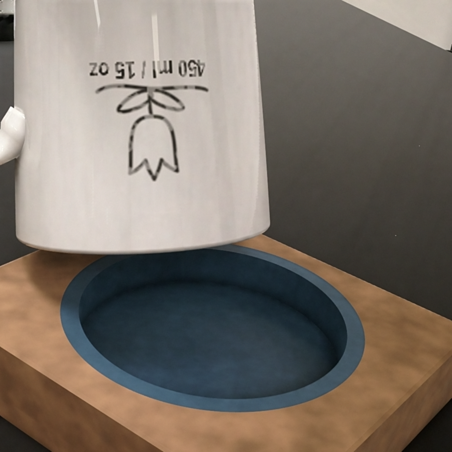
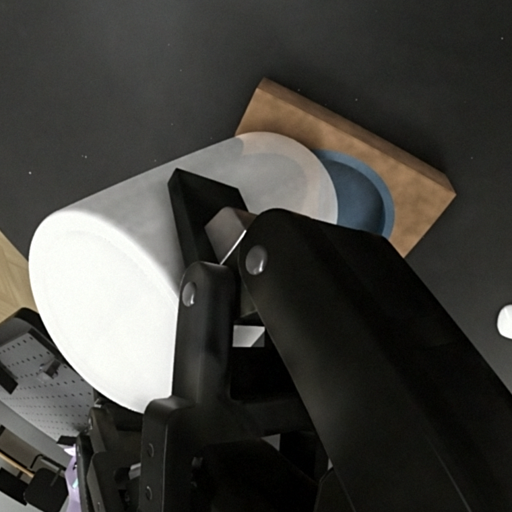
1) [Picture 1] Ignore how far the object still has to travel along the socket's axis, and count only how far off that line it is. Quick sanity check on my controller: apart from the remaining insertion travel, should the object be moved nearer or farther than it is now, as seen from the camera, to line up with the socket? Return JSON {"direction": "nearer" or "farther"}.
{"direction": "nearer"}
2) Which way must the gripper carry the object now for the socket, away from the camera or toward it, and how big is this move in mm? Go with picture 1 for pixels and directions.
Toward the camera, 23.8 mm.
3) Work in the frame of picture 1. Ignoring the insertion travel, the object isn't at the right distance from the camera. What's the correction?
Bring it closer to the camera.
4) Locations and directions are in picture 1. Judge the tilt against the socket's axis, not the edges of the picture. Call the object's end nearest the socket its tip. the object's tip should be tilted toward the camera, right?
no
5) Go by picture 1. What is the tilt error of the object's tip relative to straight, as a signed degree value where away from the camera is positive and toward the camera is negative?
-17°
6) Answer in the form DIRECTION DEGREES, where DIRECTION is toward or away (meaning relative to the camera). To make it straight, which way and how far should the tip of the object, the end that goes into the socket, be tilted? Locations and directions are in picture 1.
away 17
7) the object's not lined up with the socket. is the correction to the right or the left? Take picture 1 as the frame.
to the right
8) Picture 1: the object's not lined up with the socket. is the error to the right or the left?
to the left
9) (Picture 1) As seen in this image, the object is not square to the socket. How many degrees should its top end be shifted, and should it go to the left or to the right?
9 degrees, to the right
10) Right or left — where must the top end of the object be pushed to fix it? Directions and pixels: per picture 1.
It must be pushed to the right.
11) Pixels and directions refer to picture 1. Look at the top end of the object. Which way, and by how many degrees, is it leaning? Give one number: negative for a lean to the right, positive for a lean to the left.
+9°
